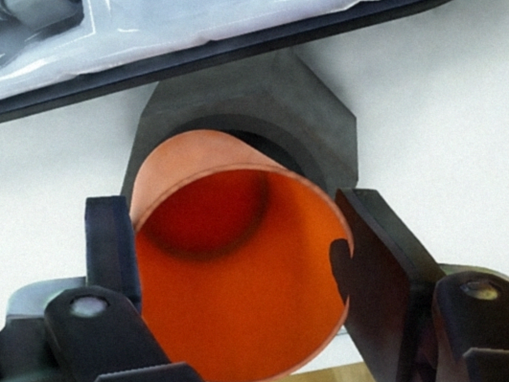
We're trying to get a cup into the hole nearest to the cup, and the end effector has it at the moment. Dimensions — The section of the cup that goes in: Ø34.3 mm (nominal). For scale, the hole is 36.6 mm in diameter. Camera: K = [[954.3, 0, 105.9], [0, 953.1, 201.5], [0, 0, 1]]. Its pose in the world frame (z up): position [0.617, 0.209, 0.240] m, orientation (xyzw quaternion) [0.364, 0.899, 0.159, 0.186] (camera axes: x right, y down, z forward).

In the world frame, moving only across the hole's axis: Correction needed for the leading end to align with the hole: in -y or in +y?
+y
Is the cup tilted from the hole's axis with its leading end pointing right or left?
left
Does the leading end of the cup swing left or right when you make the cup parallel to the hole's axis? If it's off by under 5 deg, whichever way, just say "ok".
right
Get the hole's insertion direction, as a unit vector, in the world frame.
[0.00, 0.00, -1.00]
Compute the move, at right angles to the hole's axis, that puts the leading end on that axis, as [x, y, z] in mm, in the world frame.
[-0.7, 7.8, 0.0]
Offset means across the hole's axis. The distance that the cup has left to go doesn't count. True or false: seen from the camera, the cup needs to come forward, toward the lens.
False
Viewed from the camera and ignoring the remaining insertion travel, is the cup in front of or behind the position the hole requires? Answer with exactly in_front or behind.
in_front
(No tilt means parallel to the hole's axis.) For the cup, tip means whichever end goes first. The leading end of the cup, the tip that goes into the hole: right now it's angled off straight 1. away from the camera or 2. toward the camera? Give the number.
1
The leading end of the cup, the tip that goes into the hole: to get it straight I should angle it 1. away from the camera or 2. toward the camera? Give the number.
2
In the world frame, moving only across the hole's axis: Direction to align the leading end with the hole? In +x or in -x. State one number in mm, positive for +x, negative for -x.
-0.7
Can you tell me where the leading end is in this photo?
x=200, y=194
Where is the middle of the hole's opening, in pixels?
x=229, y=204
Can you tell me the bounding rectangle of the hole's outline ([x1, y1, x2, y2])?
[151, 129, 311, 273]
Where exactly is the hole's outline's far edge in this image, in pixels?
x=210, y=270
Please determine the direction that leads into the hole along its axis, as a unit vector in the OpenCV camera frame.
[0.22, -0.42, 0.88]
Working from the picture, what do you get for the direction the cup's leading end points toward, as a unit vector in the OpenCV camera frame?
[-0.04, -0.29, 0.96]
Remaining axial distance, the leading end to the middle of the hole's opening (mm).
6.8 mm
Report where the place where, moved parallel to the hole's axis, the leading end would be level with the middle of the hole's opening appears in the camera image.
x=203, y=182
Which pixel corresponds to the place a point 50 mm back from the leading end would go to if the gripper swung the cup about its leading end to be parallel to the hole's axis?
x=162, y=313
